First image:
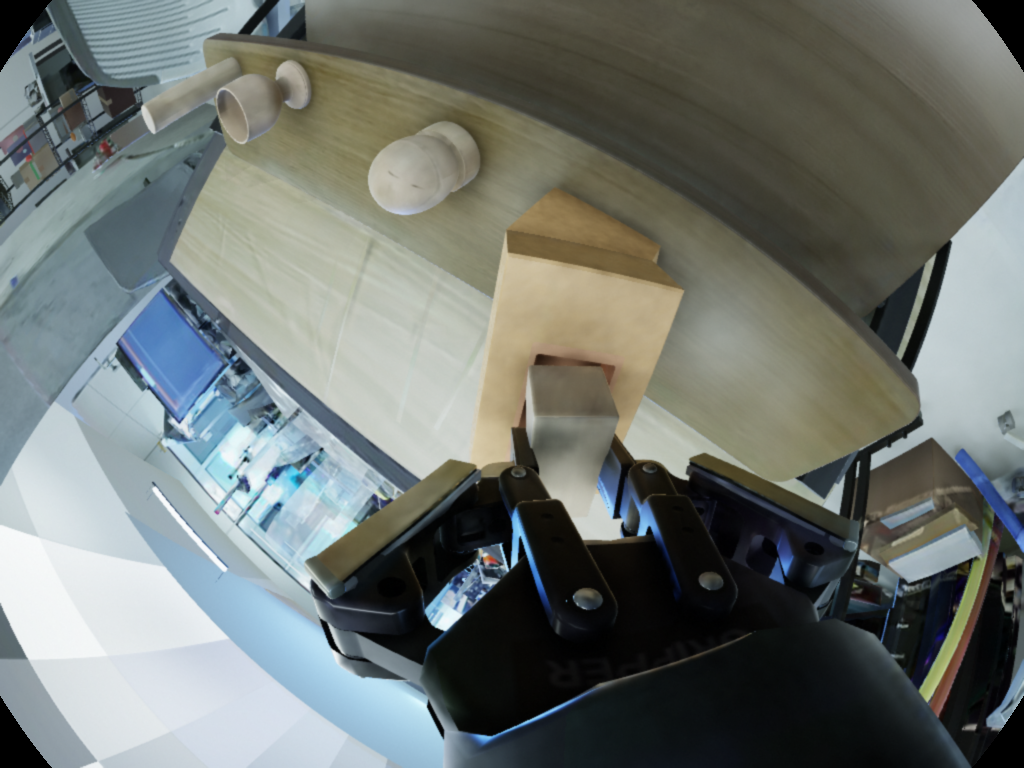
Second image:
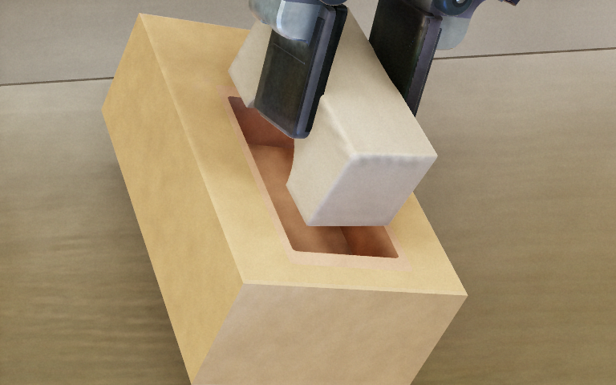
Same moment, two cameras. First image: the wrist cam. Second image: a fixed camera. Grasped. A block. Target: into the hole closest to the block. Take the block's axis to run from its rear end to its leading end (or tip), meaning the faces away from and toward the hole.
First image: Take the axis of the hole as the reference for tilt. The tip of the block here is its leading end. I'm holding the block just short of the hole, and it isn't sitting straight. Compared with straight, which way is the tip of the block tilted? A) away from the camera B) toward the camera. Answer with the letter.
B
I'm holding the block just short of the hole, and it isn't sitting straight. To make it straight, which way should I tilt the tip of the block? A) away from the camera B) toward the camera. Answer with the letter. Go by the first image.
A
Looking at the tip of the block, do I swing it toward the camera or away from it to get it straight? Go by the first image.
Away
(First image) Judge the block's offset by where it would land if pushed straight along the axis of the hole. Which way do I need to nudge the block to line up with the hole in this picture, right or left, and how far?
Right, 0.8 mm
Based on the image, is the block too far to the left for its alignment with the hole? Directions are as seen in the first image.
Yes
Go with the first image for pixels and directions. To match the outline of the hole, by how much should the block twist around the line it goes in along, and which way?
Clockwise, 7.5°.
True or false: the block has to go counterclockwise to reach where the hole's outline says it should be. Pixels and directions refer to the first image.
False.
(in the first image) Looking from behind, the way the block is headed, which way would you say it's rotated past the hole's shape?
Counterclockwise.
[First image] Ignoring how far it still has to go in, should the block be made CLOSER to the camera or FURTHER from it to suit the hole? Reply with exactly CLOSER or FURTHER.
FURTHER
